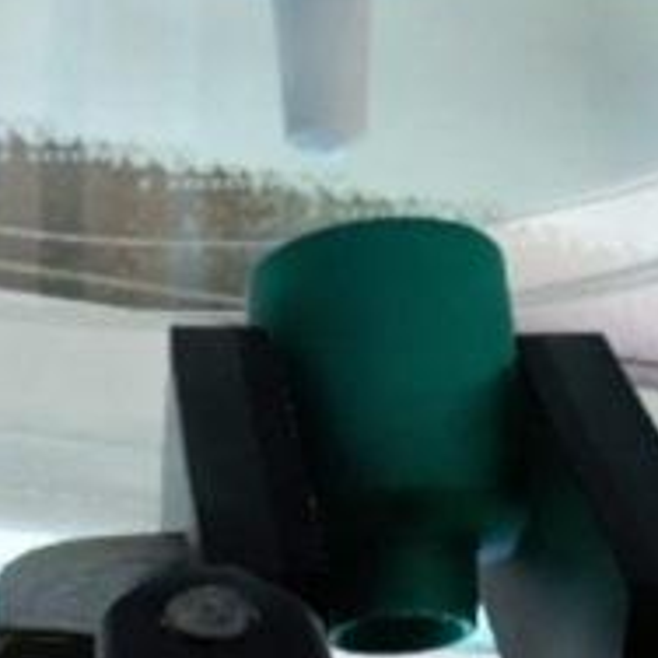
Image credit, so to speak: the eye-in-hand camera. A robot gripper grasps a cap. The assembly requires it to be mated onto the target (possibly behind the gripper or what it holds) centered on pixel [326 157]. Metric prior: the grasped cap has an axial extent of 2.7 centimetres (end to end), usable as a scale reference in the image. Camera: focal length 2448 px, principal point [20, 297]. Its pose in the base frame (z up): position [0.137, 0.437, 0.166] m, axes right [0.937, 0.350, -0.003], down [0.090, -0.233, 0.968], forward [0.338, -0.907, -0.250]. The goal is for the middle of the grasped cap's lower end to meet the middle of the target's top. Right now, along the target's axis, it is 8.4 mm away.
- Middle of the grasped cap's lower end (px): [373, 267]
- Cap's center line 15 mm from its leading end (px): [386, 463]
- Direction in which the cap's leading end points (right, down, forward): [0.00, -0.90, 0.44]
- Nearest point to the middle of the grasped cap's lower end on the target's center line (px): [329, 270]
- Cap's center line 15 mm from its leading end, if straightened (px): [380, 476]
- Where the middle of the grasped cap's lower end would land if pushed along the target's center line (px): [369, 154]
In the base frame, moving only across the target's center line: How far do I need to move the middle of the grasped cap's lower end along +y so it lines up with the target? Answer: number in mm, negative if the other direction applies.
-2
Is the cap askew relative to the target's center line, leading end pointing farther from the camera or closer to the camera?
Farther
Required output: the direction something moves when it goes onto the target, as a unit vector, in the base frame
[0.00, 0.00, -1.00]
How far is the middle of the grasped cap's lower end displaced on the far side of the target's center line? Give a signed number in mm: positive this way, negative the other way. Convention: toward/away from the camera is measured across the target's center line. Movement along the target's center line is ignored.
0
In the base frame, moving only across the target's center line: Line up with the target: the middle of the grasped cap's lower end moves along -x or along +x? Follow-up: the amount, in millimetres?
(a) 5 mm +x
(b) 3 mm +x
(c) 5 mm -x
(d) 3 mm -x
d
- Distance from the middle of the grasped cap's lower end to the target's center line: 3 mm
